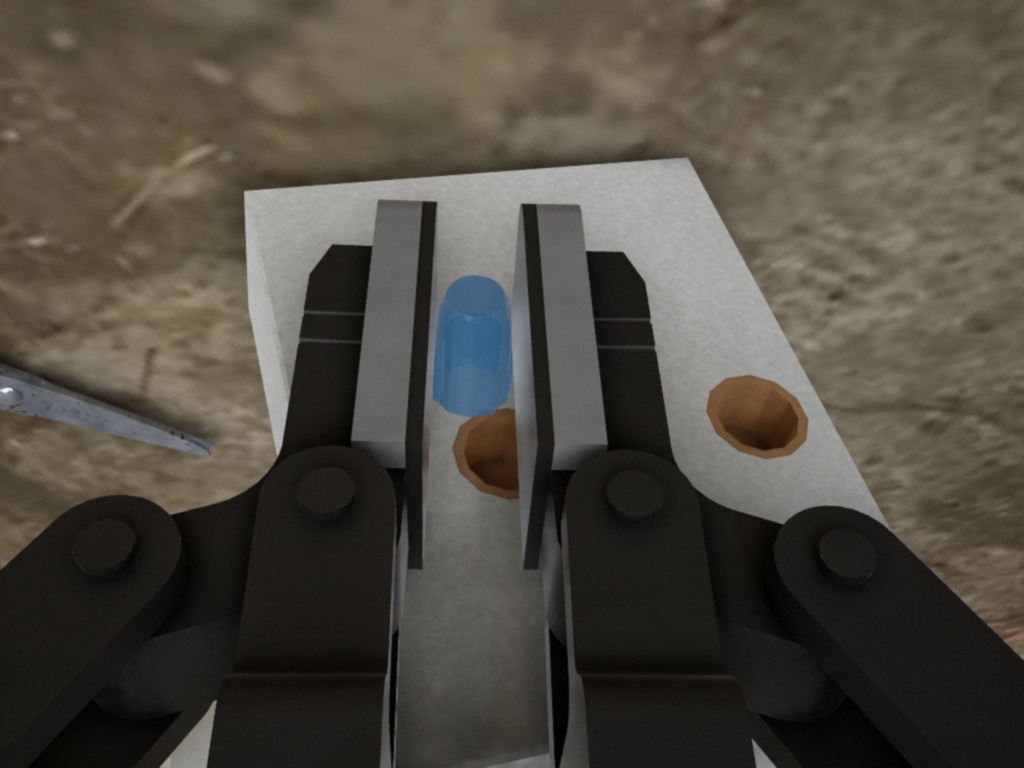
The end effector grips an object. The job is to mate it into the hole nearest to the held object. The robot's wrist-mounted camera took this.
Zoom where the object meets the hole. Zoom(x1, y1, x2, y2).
zoom(320, 260, 600, 540)
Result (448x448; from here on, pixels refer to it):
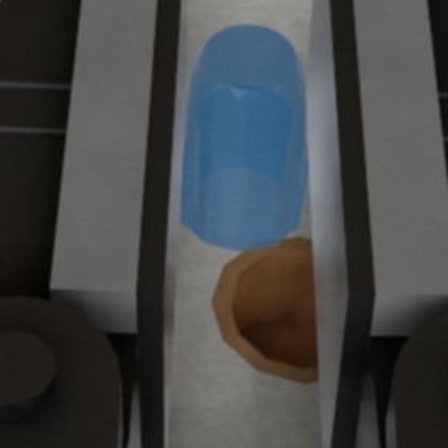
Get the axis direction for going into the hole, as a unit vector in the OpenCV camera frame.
[-0.15, 0.63, 0.77]
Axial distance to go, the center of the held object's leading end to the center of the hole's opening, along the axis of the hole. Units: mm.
6.8 mm
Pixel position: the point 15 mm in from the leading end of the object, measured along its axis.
(248, 75)
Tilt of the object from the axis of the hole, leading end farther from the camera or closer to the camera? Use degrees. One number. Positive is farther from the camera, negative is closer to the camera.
-1
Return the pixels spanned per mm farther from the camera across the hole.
9.5
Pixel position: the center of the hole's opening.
(301, 307)
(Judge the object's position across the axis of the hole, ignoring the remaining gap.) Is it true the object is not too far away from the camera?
No
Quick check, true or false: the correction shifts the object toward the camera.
True
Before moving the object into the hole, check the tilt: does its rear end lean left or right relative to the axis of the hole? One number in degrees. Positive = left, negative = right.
5
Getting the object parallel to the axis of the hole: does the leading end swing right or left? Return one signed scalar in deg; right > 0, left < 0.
-5
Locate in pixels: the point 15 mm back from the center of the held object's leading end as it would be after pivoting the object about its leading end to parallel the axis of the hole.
(263, 81)
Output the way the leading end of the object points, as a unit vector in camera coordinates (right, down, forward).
[-0.07, 0.66, 0.75]
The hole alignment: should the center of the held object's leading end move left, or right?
Right
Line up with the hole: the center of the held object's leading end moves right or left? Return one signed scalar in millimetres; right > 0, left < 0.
6.9
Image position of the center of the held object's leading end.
(240, 202)
